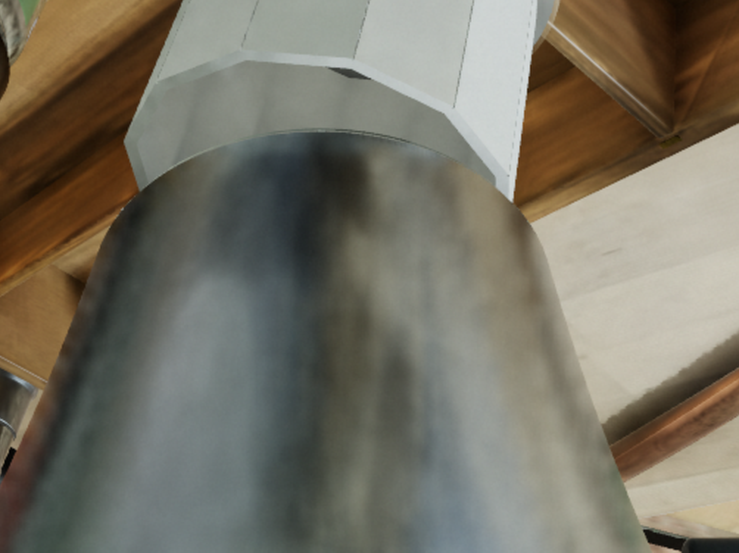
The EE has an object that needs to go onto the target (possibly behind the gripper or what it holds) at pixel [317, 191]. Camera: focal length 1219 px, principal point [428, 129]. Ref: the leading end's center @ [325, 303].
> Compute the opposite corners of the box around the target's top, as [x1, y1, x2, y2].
[125, 51, 510, 303]

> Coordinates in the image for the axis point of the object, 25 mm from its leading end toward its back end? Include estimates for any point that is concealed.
[319, 504]

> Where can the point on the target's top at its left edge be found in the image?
[125, 143]

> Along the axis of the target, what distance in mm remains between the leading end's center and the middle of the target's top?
10.4 mm

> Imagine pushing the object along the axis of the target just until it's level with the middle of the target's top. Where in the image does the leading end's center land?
[343, 227]

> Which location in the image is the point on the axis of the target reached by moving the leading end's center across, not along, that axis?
[297, 268]

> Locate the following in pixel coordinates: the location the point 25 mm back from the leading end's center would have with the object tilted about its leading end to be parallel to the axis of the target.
[271, 524]

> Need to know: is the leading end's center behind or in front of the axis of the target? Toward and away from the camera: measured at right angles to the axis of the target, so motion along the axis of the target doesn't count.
behind

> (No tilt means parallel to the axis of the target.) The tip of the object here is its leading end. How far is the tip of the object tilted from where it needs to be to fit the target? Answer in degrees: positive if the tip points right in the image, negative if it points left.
-8.5°

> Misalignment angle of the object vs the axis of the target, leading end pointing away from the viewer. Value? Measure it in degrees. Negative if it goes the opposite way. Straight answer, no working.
11.7

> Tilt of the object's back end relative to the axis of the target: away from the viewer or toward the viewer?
toward

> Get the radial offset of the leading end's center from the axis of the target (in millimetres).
6.4 mm
